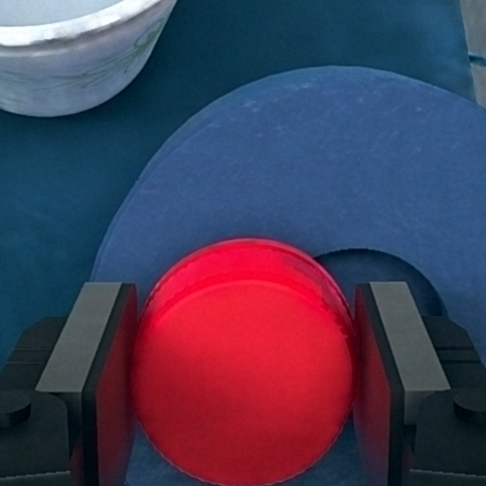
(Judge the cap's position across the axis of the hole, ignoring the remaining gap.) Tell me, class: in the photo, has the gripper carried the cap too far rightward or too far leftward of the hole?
It has carried it too far leftward.
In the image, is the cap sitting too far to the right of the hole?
No
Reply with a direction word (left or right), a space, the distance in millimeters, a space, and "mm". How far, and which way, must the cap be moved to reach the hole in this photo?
right 16.0 mm
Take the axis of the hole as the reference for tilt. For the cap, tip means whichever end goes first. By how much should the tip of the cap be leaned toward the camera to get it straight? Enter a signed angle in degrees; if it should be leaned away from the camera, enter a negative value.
-3°
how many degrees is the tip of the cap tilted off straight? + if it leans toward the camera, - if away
+3°
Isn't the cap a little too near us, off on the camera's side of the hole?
Yes
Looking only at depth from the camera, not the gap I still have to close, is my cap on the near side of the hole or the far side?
It's on the near side.
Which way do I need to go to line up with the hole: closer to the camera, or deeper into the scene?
Deeper into the scene.
